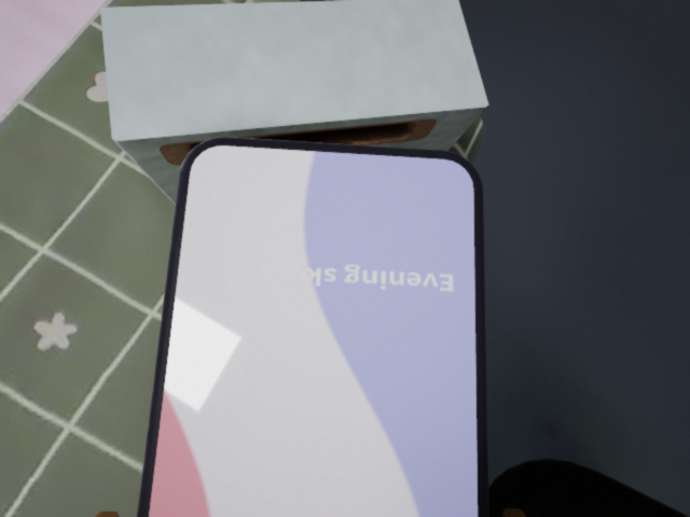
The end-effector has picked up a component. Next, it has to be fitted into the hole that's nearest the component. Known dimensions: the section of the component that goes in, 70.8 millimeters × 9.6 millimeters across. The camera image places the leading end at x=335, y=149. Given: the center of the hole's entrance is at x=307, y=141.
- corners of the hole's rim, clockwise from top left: x=182, y=144, x=419, y=121, x=408, y=139, x=193, y=162
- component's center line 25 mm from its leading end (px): x=330, y=249
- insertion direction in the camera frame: [-0.19, -0.97, 0.16]
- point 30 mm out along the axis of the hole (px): x=324, y=231

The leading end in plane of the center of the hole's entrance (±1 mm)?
no
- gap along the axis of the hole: 16.1 mm
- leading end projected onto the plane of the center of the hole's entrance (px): x=323, y=90
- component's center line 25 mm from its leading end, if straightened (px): x=355, y=247

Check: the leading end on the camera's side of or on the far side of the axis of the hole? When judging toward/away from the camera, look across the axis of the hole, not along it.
camera's side

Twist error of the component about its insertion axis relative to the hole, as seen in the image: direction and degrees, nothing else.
counterclockwise 6°

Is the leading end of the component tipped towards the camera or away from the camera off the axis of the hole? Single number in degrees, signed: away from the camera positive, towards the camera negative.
0

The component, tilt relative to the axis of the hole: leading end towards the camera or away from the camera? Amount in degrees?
0°

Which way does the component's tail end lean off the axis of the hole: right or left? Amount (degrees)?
14° left
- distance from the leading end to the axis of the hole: 24.5 mm
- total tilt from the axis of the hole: 14°
